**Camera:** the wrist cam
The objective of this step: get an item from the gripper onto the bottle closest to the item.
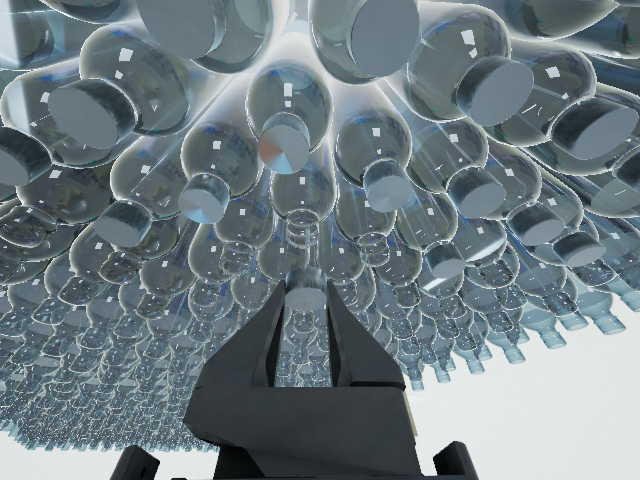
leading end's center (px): (306, 278)
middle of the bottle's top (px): (302, 237)
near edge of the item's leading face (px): (306, 265)
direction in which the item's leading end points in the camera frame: [-0.02, -0.71, 0.71]
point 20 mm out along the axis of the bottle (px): (301, 257)
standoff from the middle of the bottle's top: 31 mm
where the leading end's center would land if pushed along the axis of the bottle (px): (306, 245)
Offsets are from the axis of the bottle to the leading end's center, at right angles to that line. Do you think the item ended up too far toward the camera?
No
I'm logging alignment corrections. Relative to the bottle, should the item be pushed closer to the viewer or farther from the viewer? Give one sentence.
It should be pushed closer to the viewer.
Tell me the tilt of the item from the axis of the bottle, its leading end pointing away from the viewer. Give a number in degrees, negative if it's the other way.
0.2
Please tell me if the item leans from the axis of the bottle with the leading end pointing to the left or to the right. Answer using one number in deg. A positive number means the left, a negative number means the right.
-1.0
